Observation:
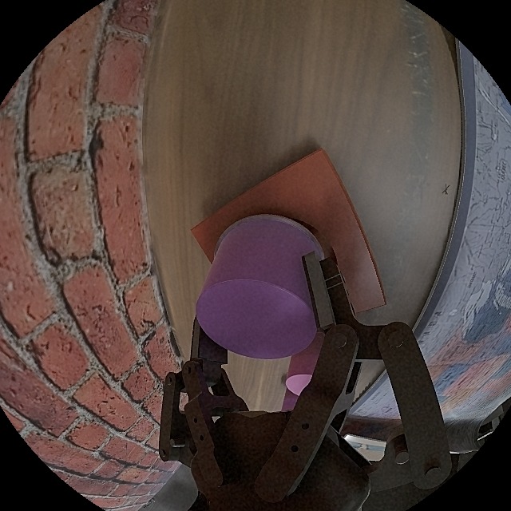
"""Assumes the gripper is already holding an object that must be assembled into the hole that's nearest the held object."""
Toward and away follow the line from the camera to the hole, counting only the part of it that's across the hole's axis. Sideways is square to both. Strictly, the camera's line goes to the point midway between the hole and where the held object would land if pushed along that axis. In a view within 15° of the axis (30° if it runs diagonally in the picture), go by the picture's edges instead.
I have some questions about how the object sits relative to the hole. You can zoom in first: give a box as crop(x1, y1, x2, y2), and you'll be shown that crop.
crop(140, 100, 390, 350)
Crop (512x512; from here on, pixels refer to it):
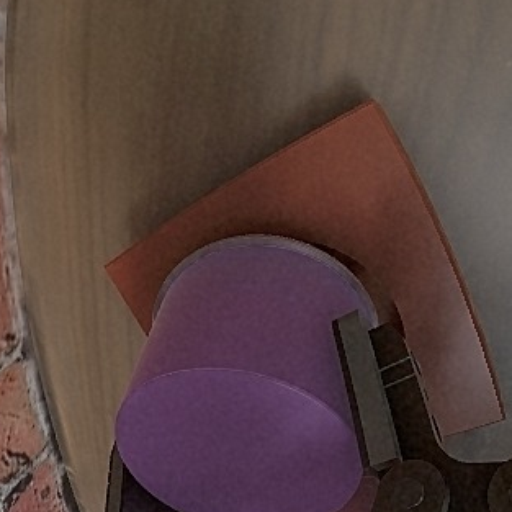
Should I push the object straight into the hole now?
No. Swing the object's tail end 12° left, pivoting on its leading end. Shift the object 1.0 cm right and 0.3 cm to the far side. Then slide it straight in.
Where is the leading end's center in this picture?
(264, 342)
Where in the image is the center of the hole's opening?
(296, 346)
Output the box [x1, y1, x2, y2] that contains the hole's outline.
[198, 239, 405, 430]
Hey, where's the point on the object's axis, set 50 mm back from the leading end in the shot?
(235, 460)
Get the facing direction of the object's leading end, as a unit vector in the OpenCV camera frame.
[0.18, -0.52, 0.84]
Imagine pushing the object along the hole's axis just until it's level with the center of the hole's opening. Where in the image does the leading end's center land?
(276, 325)
